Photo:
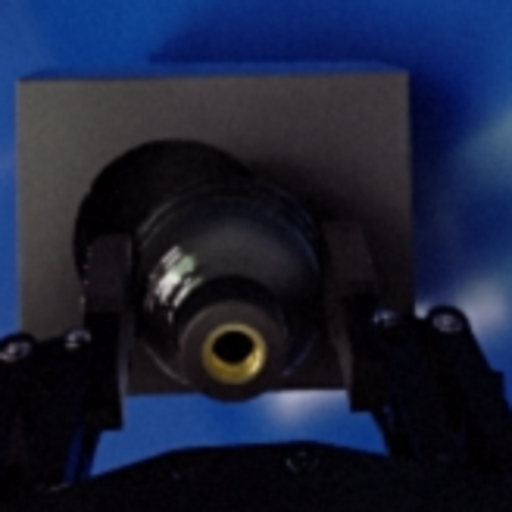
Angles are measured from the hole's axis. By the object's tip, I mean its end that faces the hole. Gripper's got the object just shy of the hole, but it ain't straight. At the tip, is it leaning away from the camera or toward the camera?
Toward
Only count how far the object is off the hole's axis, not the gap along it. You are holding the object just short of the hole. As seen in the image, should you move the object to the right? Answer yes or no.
No
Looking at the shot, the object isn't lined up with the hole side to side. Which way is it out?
Right
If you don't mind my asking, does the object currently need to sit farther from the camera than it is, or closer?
closer
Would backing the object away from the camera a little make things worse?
Yes
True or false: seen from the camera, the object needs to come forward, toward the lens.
True
